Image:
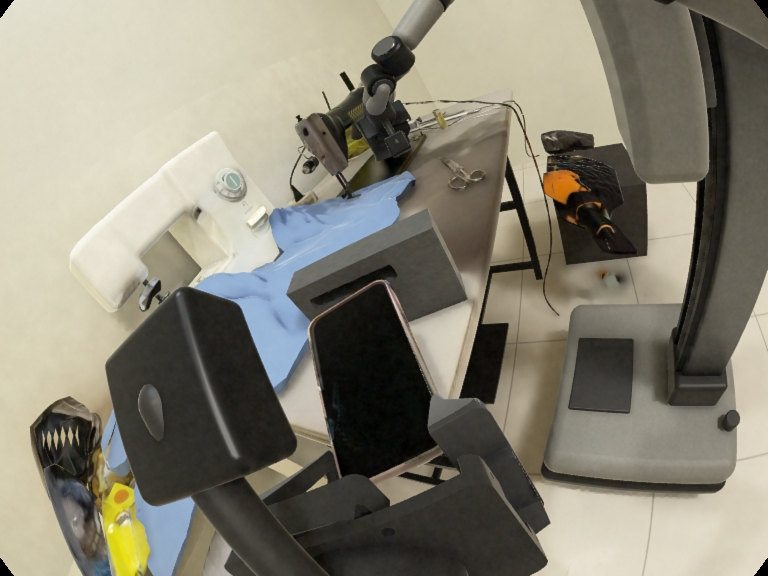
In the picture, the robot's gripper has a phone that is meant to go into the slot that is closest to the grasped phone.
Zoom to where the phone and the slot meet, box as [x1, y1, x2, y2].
[120, 140, 480, 500]
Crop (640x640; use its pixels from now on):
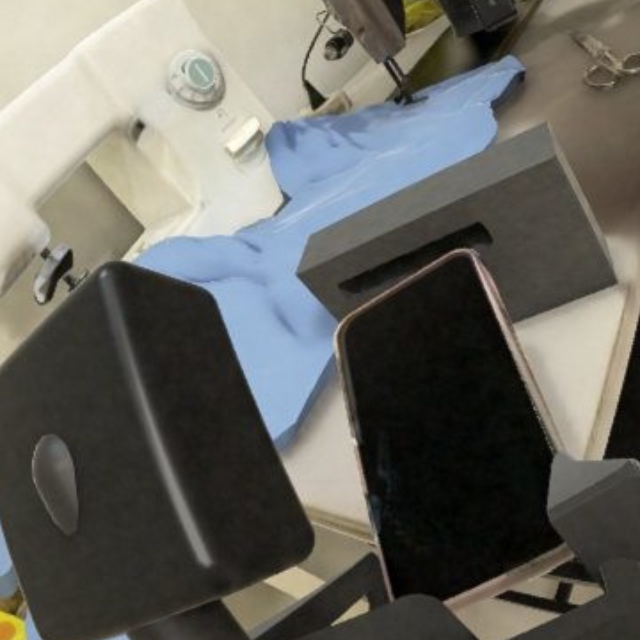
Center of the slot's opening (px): (412, 265)
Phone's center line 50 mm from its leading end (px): (425, 364)
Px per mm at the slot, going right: 2.0
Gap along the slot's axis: 17.1 mm
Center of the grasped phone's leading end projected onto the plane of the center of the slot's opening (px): (406, 265)
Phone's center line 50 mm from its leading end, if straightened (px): (392, 367)
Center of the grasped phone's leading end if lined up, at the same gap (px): (409, 287)

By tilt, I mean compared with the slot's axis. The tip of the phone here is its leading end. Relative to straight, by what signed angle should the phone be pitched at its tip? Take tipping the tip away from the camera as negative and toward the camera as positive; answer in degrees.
+3°

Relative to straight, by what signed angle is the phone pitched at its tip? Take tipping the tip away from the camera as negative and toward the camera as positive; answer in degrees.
-3°

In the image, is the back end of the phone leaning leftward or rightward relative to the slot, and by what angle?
Rightward, 15°

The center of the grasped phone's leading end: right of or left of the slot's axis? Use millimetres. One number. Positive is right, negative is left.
-2.8

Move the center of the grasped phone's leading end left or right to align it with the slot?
Right
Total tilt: 16 degrees
